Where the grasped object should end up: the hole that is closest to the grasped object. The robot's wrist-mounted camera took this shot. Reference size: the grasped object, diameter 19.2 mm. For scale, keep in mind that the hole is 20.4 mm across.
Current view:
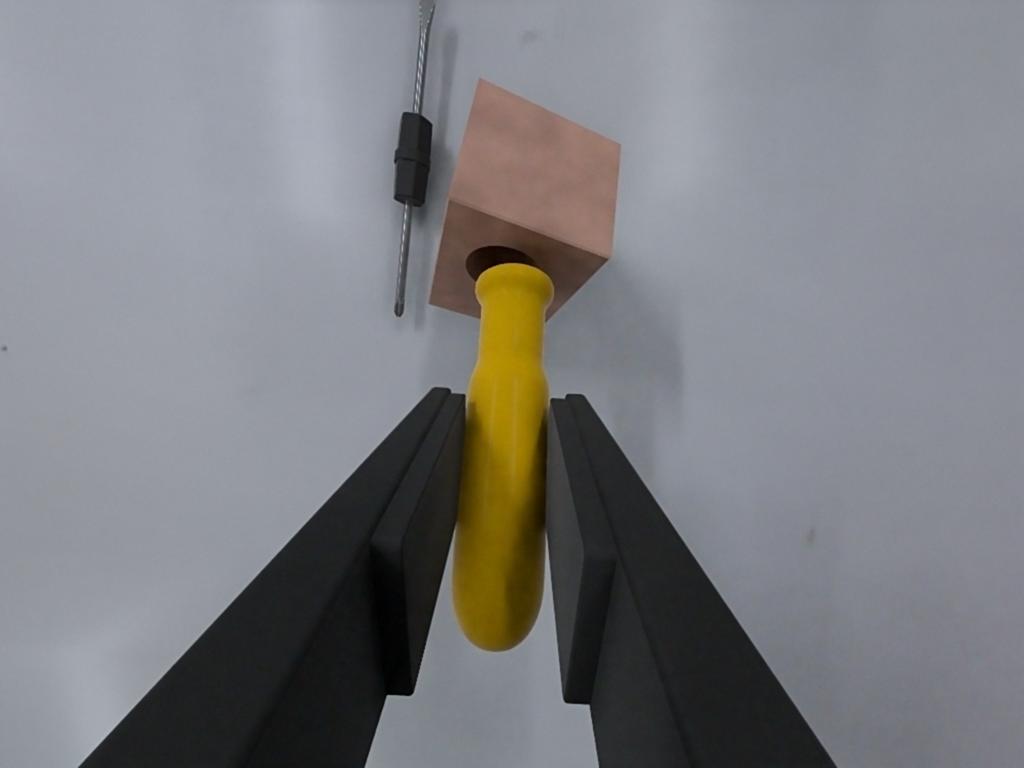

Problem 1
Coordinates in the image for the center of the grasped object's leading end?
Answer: [515, 284]
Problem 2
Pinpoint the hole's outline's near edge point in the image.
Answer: [507, 247]
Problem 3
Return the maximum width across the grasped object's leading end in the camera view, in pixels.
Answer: 77 px
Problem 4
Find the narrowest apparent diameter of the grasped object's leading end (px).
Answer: 44 px
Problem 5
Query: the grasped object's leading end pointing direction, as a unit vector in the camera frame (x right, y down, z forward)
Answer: [0.05, -0.95, 0.30]
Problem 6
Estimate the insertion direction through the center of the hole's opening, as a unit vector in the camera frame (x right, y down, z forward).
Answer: [0.15, -0.94, 0.29]
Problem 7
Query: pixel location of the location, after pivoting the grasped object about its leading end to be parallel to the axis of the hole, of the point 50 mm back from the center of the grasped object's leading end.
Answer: [478, 493]
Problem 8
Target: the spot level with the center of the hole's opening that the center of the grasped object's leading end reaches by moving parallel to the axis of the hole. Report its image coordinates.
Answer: [518, 264]
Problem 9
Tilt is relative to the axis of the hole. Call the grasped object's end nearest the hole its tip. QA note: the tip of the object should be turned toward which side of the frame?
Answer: Right
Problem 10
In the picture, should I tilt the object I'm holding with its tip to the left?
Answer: No
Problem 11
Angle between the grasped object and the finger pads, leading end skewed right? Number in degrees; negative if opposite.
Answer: 0
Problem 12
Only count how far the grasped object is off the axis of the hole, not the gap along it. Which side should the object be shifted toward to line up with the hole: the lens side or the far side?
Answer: the far side
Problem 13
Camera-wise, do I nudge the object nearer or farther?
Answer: farther
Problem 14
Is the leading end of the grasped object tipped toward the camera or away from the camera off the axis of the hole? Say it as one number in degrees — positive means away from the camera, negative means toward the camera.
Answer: +1
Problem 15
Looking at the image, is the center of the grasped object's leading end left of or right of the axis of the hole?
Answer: Right
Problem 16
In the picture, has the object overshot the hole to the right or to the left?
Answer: It has overshot to the right.
